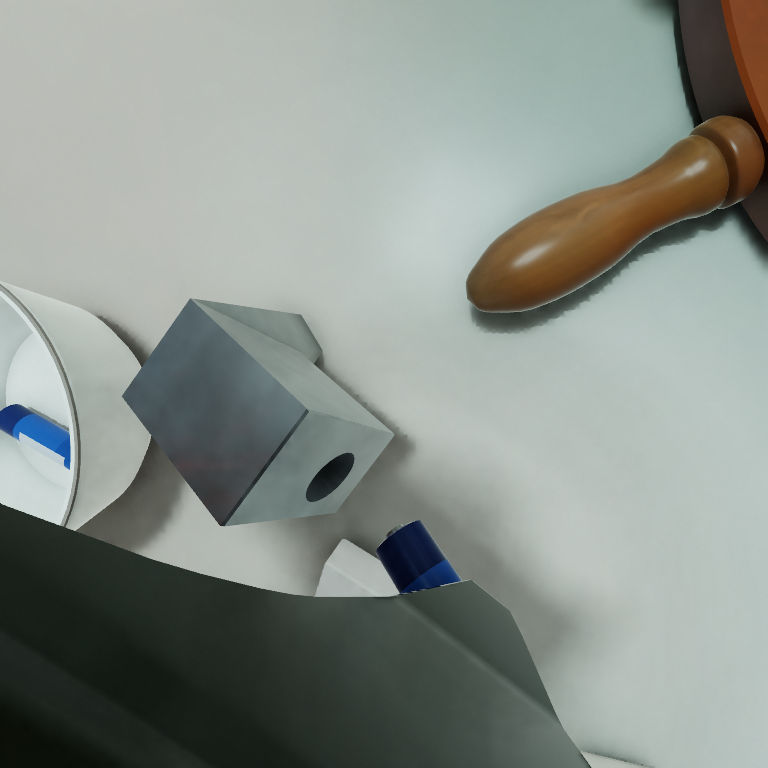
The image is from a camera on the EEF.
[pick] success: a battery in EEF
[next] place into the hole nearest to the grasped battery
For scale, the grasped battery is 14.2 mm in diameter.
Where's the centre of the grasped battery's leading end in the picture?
(394, 530)
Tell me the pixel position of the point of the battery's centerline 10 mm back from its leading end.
(416, 564)
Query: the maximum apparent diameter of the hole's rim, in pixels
65
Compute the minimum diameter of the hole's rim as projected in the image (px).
24
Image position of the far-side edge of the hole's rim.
(339, 485)
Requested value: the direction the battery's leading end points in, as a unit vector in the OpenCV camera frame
[-0.54, -0.70, 0.47]
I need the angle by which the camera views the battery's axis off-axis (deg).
78
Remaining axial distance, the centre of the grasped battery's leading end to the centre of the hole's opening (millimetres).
23.1 mm
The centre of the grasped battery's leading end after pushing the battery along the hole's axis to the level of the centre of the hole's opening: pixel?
(336, 472)
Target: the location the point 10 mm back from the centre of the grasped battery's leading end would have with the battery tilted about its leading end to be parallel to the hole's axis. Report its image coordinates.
(423, 558)
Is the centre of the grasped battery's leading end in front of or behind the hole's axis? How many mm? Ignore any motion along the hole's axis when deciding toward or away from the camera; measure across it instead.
0.0 mm
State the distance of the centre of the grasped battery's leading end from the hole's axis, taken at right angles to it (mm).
2.1
